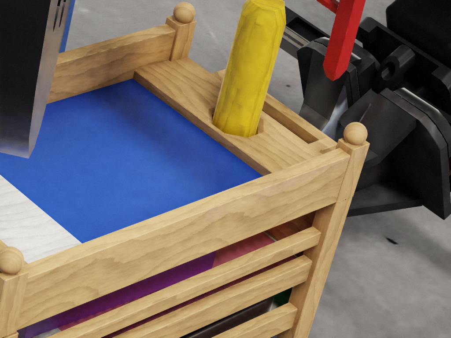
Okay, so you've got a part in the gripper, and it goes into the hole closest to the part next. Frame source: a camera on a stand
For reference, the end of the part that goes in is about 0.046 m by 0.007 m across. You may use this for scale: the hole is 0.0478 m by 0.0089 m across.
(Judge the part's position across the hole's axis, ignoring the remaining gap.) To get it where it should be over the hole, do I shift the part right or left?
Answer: left
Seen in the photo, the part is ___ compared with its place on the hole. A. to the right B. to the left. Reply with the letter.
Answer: A
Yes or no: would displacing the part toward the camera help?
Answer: No
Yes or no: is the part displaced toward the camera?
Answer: Yes
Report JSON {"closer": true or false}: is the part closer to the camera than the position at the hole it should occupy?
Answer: {"closer": true}
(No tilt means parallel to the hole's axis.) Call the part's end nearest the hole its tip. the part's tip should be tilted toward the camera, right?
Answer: yes
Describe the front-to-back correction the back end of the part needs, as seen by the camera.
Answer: Leaning away from the camera
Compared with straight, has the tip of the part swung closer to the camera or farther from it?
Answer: farther
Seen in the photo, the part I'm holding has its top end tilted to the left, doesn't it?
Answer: Yes
